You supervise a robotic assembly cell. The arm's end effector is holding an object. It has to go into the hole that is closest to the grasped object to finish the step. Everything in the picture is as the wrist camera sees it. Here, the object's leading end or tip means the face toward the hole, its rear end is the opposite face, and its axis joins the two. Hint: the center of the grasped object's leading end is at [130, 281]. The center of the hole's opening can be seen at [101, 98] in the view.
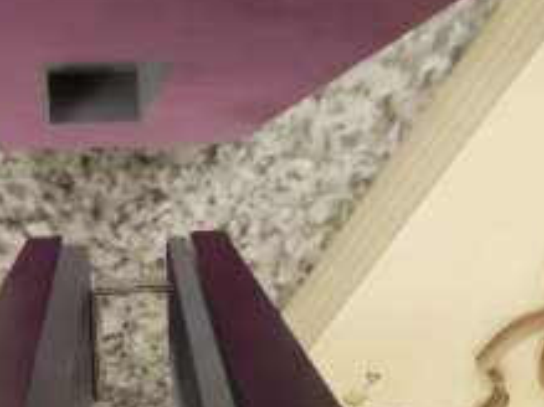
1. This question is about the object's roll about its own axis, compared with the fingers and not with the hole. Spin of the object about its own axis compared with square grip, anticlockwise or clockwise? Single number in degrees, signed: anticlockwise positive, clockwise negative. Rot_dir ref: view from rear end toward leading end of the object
-1
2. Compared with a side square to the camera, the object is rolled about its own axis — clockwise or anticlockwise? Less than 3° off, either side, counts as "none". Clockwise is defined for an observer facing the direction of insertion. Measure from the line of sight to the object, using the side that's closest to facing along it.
none
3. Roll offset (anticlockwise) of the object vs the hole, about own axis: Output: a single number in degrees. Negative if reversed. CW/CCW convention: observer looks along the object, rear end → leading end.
4
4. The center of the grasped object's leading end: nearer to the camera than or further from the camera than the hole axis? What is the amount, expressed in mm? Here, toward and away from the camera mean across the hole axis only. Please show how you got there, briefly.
Leading end at [130, 281], hole at [101, 98]
Gap along the axis ≈ 22.7 mm
Pushed straight in, it lands at [121, 92]
Its miss has a component of 6.1 px nearer to the camera
Scale that way ≈ 2.01 px/mm
Offset = 6.1 / 2.01 = 3.0 mm
Answer: Nearer, 3.0 mm
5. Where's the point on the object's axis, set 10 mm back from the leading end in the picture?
[133, 361]
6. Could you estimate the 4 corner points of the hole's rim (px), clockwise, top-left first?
[44, 65], [172, 64], [139, 121], [50, 123]
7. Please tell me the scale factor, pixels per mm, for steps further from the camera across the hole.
1.9
